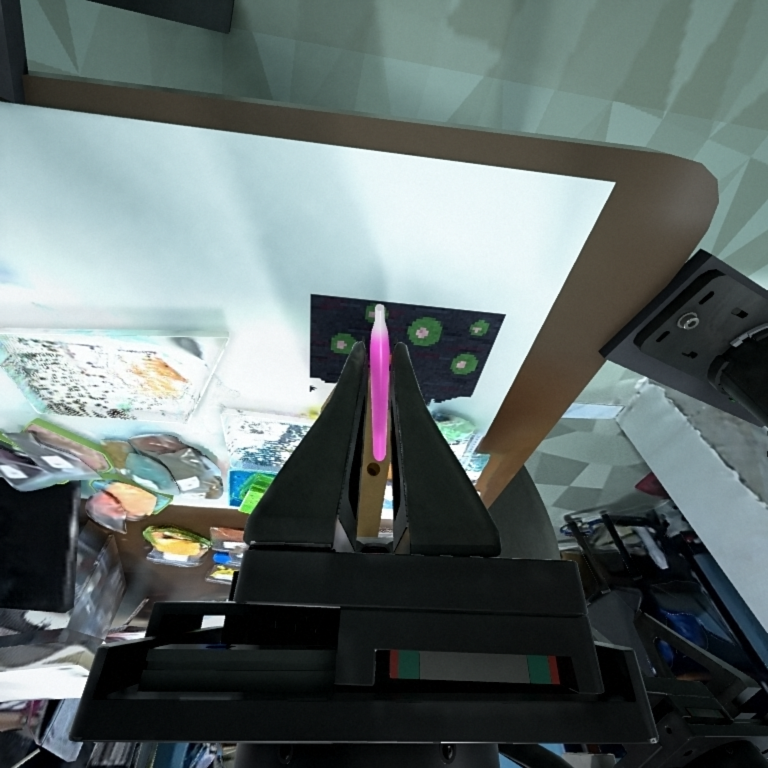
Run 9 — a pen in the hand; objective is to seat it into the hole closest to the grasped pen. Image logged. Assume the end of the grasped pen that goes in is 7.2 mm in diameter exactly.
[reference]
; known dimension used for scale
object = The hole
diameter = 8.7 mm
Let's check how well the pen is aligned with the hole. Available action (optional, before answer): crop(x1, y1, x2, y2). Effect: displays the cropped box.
crop(320, 410, 420, 510)
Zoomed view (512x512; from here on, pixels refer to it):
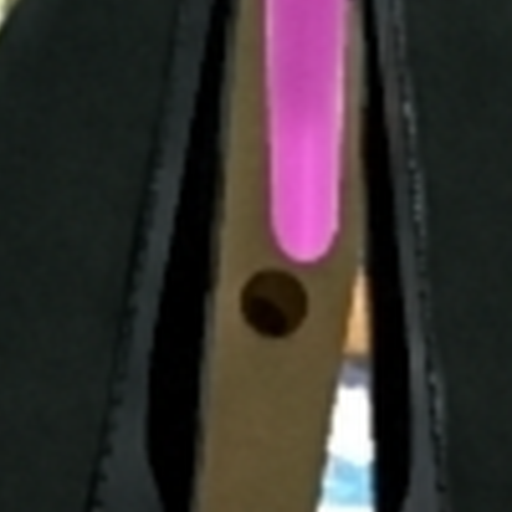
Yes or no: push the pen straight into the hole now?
No. Swing the pen's back end 10° right and 8° toward the bottom of the picture, pivoting on its leading end. Move the pen 2.4 mm toward the bottom of the picture. Then slide it straight in.
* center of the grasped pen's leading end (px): [305, 236]
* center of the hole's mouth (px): [274, 302]
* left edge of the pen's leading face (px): [277, 236]
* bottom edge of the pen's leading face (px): [304, 262]
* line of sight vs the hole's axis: 15°
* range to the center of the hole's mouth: 24.2 cm
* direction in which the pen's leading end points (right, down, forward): [-0.01, 0.55, 0.83]
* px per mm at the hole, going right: 7.8
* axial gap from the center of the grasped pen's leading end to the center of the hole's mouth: 24.0 mm
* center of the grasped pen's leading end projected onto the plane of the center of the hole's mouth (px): [272, 284]
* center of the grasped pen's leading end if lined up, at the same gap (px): [307, 256]
